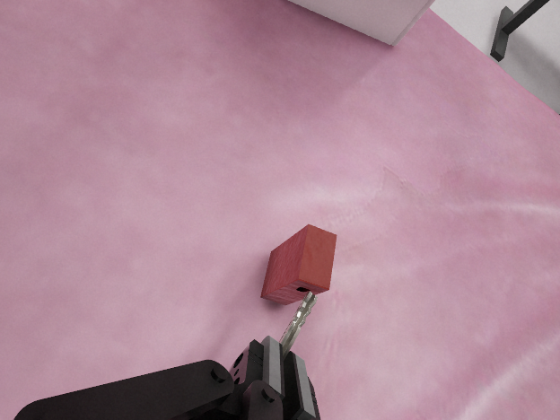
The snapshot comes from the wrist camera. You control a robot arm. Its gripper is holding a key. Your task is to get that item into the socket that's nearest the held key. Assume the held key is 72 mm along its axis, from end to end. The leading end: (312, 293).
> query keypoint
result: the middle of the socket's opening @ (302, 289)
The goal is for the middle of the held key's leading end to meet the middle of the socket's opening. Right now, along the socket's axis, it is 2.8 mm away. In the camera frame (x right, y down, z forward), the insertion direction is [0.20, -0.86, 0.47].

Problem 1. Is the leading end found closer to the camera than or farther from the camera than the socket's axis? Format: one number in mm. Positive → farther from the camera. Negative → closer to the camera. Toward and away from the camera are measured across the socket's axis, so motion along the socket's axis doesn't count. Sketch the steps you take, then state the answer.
Leading end at (312, 293), socket at (302, 289)
Gap along the axis ≈ 2.8 mm
Pushed straight in, it lands at (313, 287)
Its miss has a component of 3.9 px closer to the camera
Scale that way ≈ 0.6 px/mm
Offset = 3.9 / 0.6 = 6.5 mm
So: -6.5
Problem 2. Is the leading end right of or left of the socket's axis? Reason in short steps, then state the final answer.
Leading end at (312, 293), socket at (302, 289)
Gap along the axis ≈ 2.8 mm
Pushed straight in, it lands at (313, 287)
Its miss has a component of 10.2 px right
Scale that way ≈ 2.08 px/mm
Offset = 10.2 / 2.08 = 4.9 mm
So: Right
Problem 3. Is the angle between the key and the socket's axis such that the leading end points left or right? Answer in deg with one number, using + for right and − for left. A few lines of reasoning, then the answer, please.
Leading end at (312, 293)
20 mm back along its center line: (291, 331)
If it were straight, that would be at (305, 337)
The difference has a component of 14.9 px left
At about 2.25 px/mm, that's 14.9 / 2.25 = 6.6 mm
Its tail end leans asin(6.6 / 20) = 19° that way, so its leading end points right
So: 19
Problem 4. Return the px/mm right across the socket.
2.0
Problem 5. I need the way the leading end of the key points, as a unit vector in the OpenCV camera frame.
[0.51, -0.76, 0.41]
